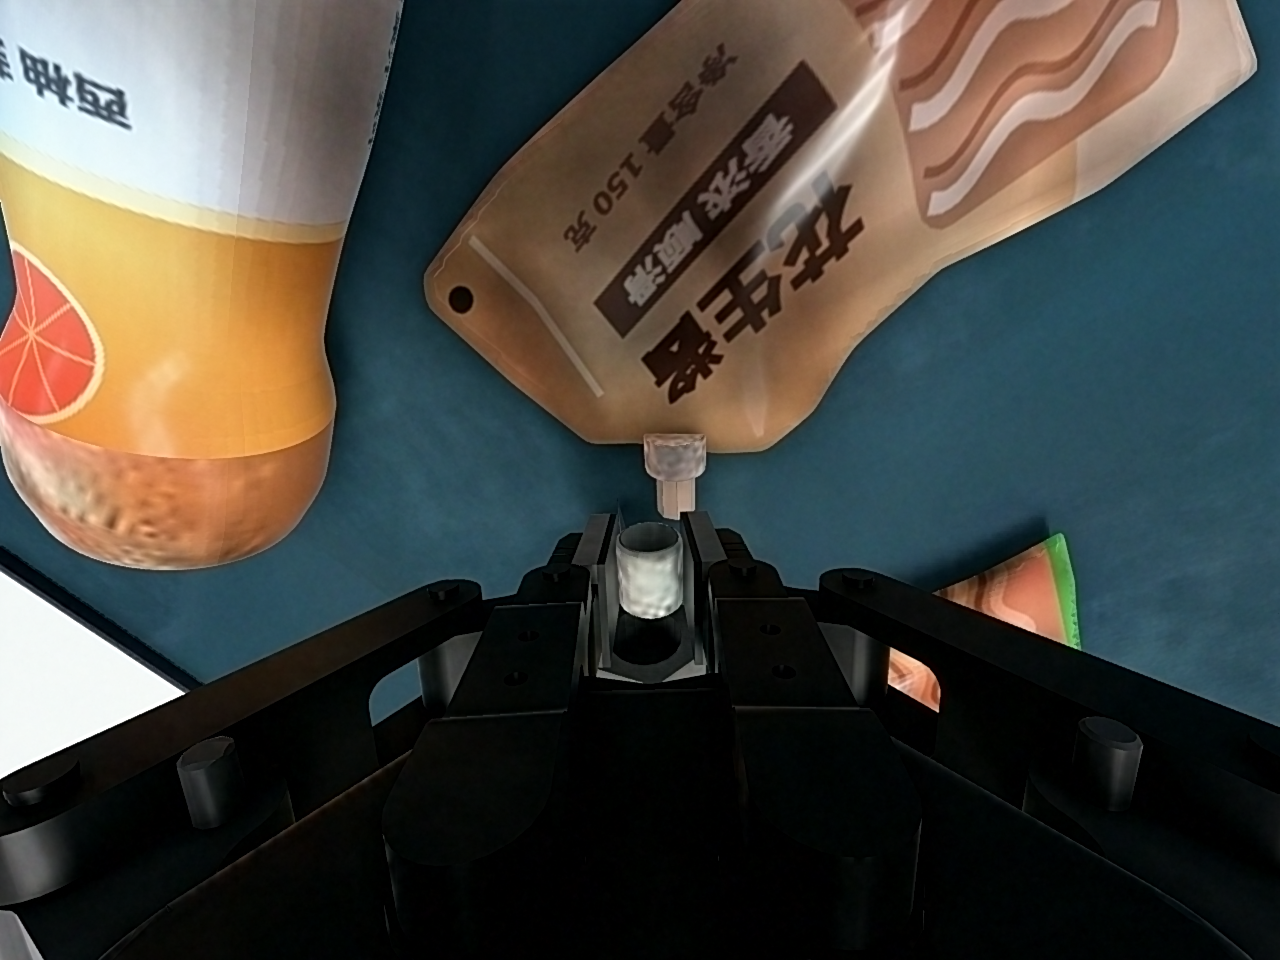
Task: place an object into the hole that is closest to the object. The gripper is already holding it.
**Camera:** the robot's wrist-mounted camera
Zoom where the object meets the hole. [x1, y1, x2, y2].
[570, 520, 760, 710]
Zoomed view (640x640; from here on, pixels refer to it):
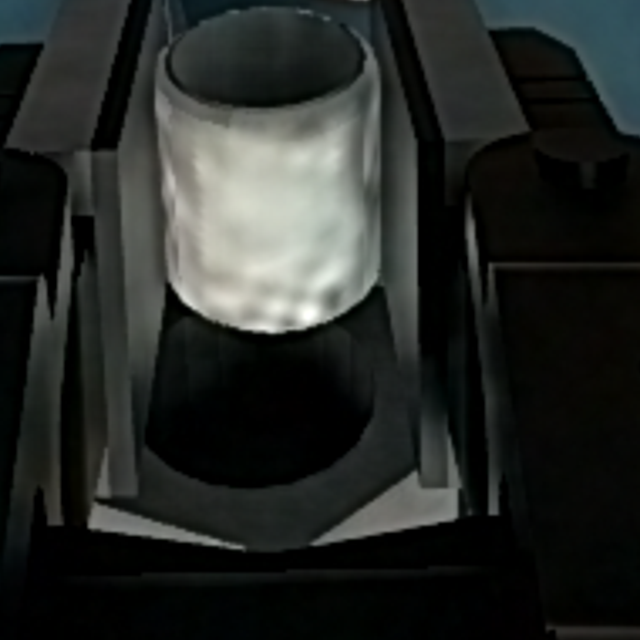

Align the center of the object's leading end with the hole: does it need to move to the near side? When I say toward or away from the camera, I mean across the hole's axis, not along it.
yes

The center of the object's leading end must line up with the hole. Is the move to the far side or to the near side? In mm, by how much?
4.6 mm to the near side

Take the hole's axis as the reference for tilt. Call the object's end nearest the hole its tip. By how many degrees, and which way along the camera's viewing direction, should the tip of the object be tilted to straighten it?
5° away from the camera

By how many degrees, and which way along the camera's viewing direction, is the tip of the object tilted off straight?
5° toward the camera

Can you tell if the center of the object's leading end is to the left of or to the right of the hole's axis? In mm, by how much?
2.1 mm right

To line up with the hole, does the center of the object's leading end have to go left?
yes
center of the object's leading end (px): (273, 271)
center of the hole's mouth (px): (252, 389)
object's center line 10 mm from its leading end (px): (269, 162)
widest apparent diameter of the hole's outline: 247 px
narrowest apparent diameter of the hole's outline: 186 px
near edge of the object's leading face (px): (278, 342)
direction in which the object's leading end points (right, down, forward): [0.04, 0.90, 0.43]
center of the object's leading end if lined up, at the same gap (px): (248, 317)
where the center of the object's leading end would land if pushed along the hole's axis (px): (277, 343)
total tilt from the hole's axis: 5°
